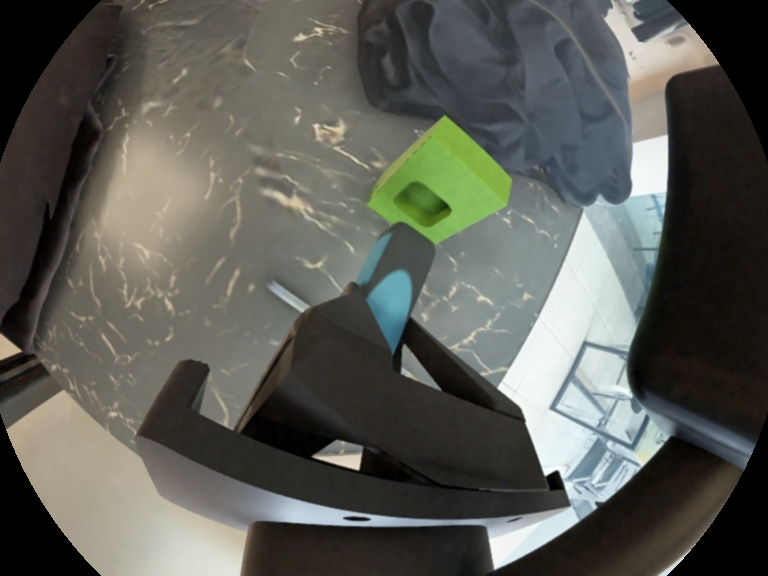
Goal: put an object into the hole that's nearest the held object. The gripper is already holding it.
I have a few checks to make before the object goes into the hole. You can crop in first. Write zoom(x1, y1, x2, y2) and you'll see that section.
zoom(310, 110, 520, 320)
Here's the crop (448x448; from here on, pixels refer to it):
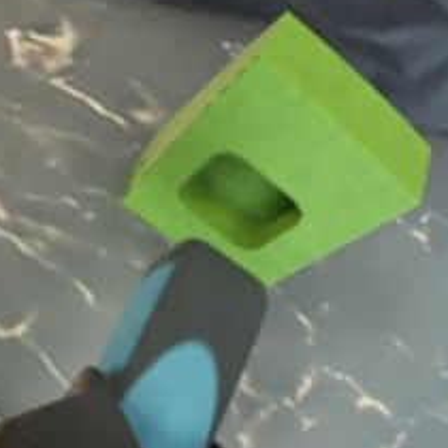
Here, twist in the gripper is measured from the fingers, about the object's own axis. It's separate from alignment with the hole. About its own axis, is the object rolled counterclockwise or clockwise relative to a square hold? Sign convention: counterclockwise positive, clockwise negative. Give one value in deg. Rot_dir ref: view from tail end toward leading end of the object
0
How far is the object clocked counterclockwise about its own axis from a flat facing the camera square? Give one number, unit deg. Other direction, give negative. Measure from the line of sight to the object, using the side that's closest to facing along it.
-20
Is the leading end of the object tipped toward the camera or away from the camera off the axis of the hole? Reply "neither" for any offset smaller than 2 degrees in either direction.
Toward
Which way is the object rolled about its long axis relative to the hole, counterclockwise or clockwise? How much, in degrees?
0 degrees
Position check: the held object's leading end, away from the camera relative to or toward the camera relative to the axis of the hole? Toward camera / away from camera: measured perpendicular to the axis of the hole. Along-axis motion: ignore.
Away
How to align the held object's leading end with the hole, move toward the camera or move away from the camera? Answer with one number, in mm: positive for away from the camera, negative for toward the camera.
-5
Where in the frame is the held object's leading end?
(214, 269)
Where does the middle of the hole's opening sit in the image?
(237, 204)
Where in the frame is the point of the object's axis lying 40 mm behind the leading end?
(144, 418)
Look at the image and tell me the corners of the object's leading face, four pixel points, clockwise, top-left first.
(155, 255), (196, 227), (276, 284), (228, 304)
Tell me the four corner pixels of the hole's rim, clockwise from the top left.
(169, 195), (225, 143), (311, 215), (247, 256)
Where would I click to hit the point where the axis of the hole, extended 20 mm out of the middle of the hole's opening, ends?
(208, 261)
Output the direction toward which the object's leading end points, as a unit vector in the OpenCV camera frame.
[0.41, -0.87, 0.29]
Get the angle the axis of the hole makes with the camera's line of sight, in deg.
47 degrees
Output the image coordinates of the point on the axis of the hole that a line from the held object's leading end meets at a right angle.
(212, 254)
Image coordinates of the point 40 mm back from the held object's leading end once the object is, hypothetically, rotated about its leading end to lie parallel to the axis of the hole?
(144, 410)
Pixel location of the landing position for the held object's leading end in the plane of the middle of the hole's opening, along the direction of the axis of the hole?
(238, 219)
